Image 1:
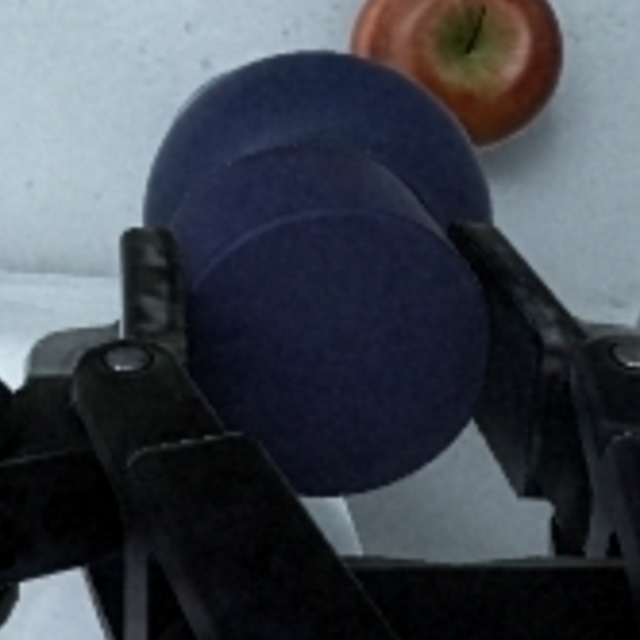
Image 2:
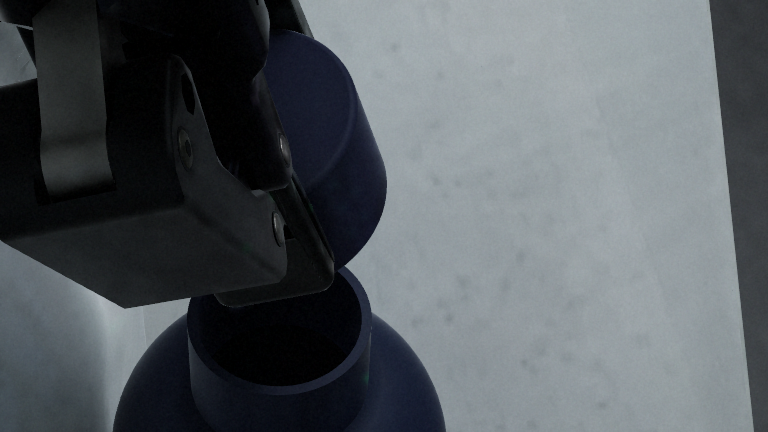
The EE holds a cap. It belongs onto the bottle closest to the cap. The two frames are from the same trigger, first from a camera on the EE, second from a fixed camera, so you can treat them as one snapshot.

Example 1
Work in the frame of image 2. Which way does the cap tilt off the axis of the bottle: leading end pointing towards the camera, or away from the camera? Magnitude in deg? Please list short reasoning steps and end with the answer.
Leading end at (279, 200)
10 mm back along its center line: (266, 172)
If it were straight, that would be at (279, 167)
The difference has a component of 3.5 px towards the camera
At about 4.13 px/mm, that's 3.5 / 4.13 = 0.8 mm
Its rear end leans asin(0.8 / 10) = 5° that way, so its leading end points away from the camera
Final answer: away, 5°
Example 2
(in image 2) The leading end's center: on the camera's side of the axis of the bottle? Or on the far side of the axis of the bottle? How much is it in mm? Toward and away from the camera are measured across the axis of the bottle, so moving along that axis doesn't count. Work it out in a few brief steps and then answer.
Leading end at (279, 200), bottle at (279, 317)
Gap along the axis ≈ 24.0 mm
Pushed straight on, it lands at (279, 276)
Its miss has a component of 41.3 px away from the camera
Scale that way ≈ 4.08 px/mm
Offset = 41.3 / 4.08 = 10.1 mm
Final answer: far side, 10.1 mm
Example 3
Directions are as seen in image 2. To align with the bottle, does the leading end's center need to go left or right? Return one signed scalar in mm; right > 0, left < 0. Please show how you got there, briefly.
Leading end at (279, 200), bottle at (279, 317)
Gap along the axis ≈ 24.0 mm
Pushed straight on, it lands at (279, 276)
Its miss has a component of 0.3 px right
Scale that way ≈ 5.05 px/mm
Offset = 0.3 / 5.05 = 0.1 mm
Final answer: -0.1
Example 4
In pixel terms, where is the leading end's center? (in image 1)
(295, 274)
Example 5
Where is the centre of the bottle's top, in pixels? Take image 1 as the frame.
(342, 253)
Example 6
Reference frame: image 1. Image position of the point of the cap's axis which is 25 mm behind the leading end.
(326, 351)
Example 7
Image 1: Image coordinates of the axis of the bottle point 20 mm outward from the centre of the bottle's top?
(359, 272)
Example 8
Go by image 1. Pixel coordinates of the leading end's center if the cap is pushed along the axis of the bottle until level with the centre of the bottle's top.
(282, 251)
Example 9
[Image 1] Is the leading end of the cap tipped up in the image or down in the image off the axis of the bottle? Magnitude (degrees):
up, 15°
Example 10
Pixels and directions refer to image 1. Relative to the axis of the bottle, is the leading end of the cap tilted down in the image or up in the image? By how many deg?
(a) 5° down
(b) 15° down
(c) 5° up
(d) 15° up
d
